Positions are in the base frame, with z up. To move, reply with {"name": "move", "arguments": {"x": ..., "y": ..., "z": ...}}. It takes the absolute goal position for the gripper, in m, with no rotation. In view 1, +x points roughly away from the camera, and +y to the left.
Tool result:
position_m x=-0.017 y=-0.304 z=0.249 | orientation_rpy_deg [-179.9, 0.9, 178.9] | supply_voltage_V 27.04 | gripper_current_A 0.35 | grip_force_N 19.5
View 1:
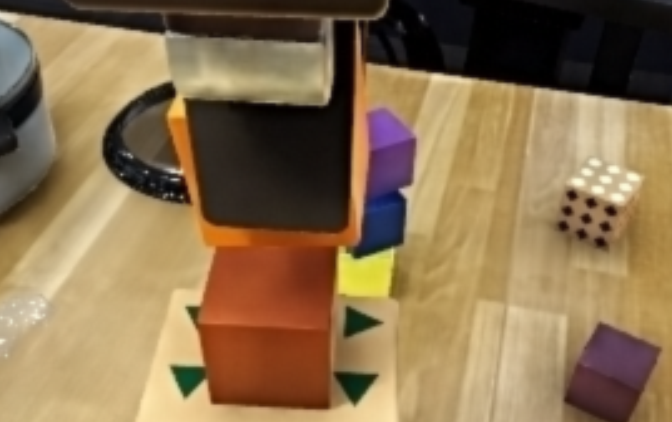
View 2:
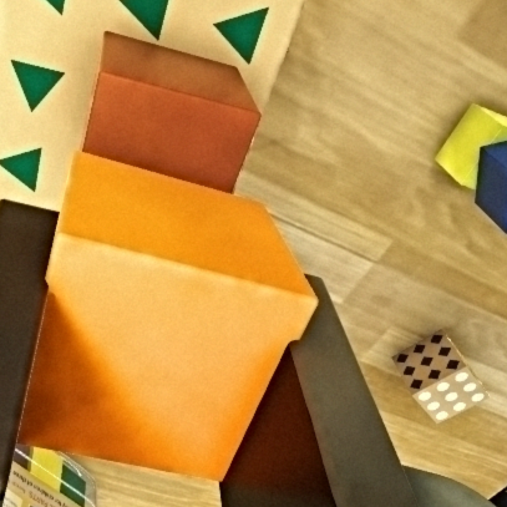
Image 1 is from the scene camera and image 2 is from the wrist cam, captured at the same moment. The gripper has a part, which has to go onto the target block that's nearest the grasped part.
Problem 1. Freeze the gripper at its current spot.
{"name": "move", "arguments": {"x": -0.017, "y": -0.304, "z": 0.249}}
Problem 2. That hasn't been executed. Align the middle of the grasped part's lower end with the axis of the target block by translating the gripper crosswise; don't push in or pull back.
{"name": "move", "arguments": {"x": -0.015, "y": -0.299, "z": 0.249}}
